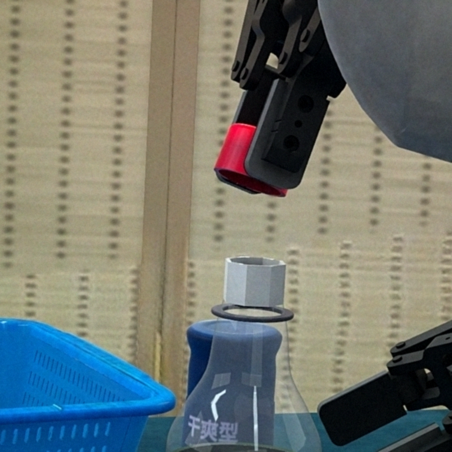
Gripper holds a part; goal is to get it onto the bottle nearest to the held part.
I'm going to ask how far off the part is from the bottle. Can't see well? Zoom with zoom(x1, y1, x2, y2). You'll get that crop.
zoom(160, 130, 310, 280)
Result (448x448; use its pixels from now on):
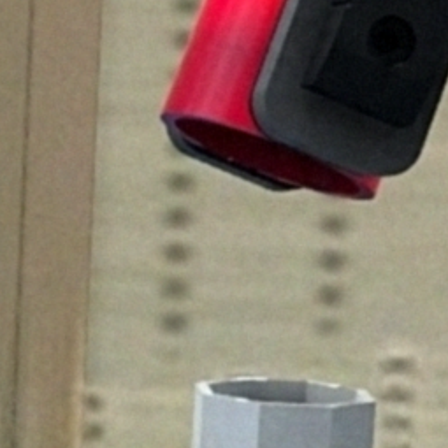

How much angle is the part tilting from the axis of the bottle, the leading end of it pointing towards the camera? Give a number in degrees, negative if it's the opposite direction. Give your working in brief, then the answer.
If it were straight, the part would be seen about 85° from end-on
It's seen about 99° from end-on
Its upper end leans 99 - 85 = 14° away from the camera, so its leading end points towards the camera
Answer: 14

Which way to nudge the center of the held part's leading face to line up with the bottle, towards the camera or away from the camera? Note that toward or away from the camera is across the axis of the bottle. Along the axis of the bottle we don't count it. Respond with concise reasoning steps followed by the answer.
Leading end at (267, 156), bottle at (285, 392)
Gap along the axis ≈ 31.2 mm
Pushed straight on, it lands at (252, 394)
Its miss has a component of 4.1 px towards the camera
Scale that way ≈ 1.12 px/mm
Offset = 4.1 / 1.12 = 3.7 mm
Answer: away

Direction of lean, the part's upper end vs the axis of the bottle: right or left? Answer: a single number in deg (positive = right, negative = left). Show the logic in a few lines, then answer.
Leading end at (267, 156)
10 mm back along its center line: (294, 85)
If it were straight, that would be at (272, 80)
The difference has a component of 22.5 px right
At about 7.71 px/mm, that's 22.5 / 7.71 = 2.9 mm
Its upper end leans asin(2.9 / 10) = 17° that way, so its leading end points left
Answer: 17
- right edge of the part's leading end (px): (375, 196)
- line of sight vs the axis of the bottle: 82 deg
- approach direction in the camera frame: [-0.06, 0.99, 0.12]
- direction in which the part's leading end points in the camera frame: [-0.35, 0.93, -0.12]
